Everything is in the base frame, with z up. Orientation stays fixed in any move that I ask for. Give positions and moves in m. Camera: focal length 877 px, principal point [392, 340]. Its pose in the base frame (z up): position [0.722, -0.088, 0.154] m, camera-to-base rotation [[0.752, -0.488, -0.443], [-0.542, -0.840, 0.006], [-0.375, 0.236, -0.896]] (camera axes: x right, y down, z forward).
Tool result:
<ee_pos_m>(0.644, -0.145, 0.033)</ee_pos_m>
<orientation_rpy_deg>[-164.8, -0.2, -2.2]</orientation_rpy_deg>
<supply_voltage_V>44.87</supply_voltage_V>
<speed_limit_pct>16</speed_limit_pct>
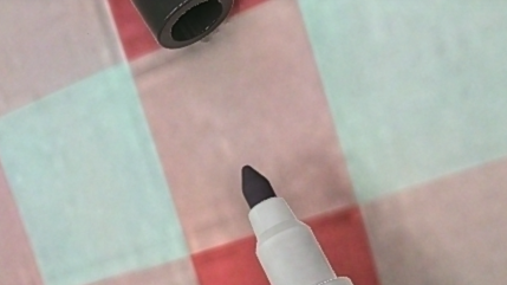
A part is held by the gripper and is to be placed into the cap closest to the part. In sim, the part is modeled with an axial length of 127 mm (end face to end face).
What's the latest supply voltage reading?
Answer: 44.87 V
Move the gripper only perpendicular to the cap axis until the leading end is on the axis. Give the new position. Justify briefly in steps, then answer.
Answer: Now at (0.644, -0.145, 0.033)
Move by (0.004, 0.000, -0.008)
x: 0.644 + 0.004 = 0.648
y: -0.145 + 0.000 = -0.145
z: 0.033 - 0.008 = 0.025
=> (0.648, -0.145, 0.025)
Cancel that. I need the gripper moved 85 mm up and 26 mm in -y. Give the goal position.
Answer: (0.644, -0.171, 0.118)
